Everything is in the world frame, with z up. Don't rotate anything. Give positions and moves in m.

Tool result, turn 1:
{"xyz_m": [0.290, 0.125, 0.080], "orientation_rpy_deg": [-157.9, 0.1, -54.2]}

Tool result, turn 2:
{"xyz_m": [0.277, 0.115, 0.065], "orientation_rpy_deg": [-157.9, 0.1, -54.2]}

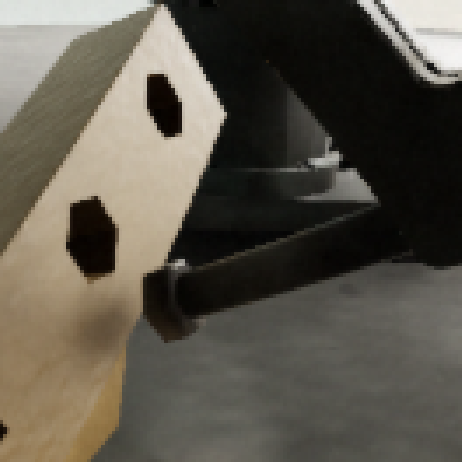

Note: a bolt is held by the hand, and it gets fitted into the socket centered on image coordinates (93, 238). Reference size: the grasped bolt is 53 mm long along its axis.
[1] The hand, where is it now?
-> [0.277, 0.115, 0.065]

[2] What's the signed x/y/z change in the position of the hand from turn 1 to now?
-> [-0.013, -0.010, -0.015]

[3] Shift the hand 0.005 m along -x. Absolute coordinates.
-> [0.272, 0.115, 0.065]
